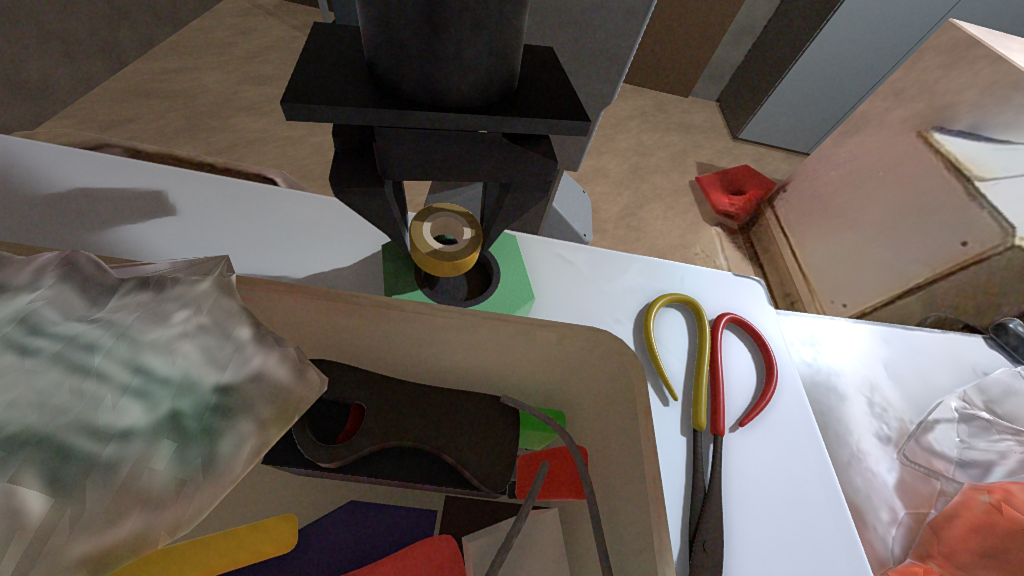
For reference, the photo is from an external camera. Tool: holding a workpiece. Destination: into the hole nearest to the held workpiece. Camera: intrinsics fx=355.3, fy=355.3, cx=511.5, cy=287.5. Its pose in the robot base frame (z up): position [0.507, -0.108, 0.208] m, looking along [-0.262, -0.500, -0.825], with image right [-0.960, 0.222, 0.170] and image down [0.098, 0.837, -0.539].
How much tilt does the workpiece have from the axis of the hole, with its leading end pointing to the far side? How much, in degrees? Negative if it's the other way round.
6.8
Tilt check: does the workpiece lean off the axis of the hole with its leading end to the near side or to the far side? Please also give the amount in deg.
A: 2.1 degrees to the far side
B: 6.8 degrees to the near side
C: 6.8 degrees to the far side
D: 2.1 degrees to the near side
C
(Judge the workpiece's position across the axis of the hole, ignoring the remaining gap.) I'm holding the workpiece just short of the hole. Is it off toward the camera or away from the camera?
It's off away from the camera.
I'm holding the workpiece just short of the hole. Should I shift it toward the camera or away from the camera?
I should shift it toward the camera.
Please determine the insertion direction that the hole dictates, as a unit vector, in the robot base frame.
[0.00, 0.00, -1.00]
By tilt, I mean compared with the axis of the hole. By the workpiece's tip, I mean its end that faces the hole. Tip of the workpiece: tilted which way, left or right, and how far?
4.1° to the left
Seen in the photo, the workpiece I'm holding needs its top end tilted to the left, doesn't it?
Yes
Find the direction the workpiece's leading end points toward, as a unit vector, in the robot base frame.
[0.05, -0.13, -0.99]
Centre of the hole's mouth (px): (458, 271)
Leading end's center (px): (444, 247)
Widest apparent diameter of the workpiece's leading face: 69 px
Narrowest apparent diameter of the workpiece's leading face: 57 px
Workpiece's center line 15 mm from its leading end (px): (446, 234)
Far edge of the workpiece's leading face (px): (446, 220)
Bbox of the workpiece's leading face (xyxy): [409, 219, 478, 277]
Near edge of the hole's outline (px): (457, 301)
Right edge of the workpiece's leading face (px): (478, 251)
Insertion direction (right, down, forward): [-0.17, 0.54, 0.83]
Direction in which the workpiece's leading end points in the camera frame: [-0.25, 0.43, 0.87]
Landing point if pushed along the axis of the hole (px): (444, 253)
